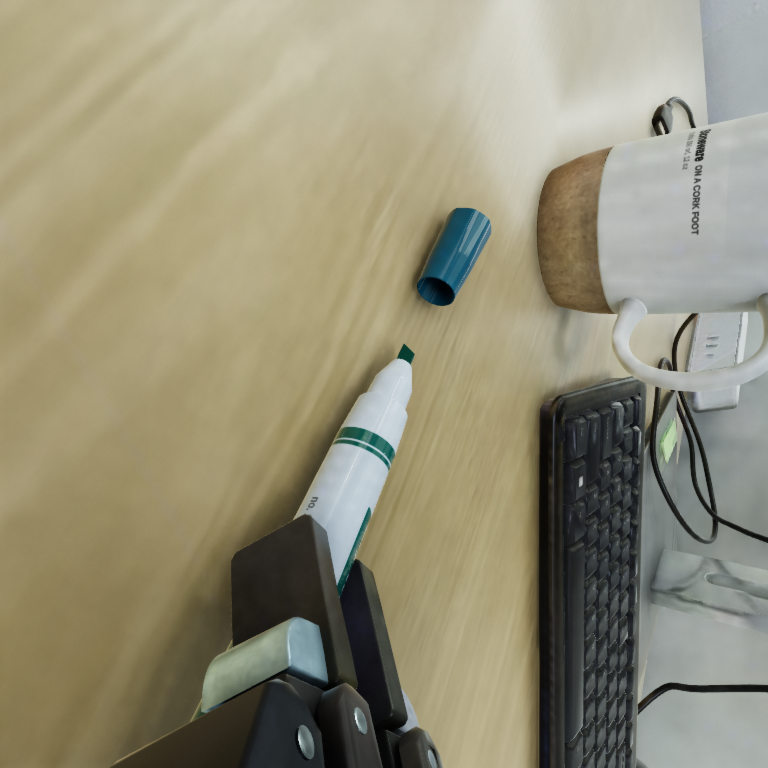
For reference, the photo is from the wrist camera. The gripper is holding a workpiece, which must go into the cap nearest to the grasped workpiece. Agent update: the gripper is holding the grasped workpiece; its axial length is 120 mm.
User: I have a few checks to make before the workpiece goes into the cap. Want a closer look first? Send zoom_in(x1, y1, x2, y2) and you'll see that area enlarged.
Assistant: zoom_in(320, 220, 490, 390)
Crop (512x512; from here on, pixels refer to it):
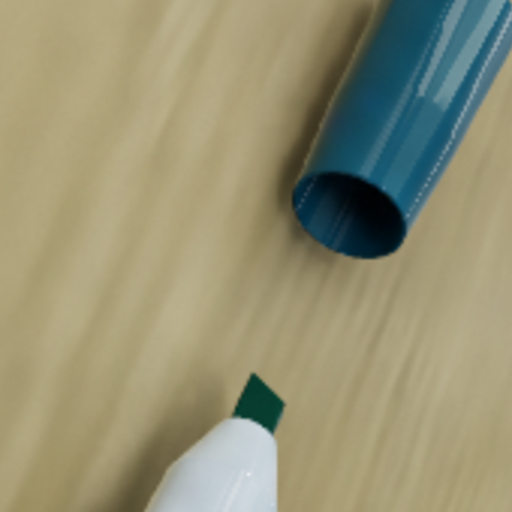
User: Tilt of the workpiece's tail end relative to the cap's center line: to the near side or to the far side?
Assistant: near side
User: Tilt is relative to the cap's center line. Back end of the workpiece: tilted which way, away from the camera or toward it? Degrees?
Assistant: Toward the camera, 5°
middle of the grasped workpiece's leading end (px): (262, 382)
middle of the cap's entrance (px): (348, 215)
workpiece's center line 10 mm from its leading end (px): (230, 453)
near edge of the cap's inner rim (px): (366, 181)
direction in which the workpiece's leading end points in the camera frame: [0.35, -0.76, 0.55]
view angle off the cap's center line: 50°
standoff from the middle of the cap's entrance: 26 mm
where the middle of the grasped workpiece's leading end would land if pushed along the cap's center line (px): (348, 212)
